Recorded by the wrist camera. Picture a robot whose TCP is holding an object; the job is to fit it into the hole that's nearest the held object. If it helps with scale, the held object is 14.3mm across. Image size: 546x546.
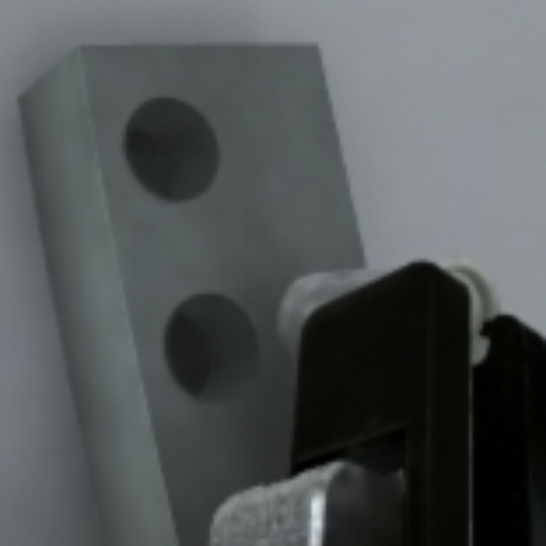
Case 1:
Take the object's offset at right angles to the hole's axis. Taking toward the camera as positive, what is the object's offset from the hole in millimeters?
4.6 mm
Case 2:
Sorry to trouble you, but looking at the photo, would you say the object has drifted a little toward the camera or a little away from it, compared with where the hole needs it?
toward
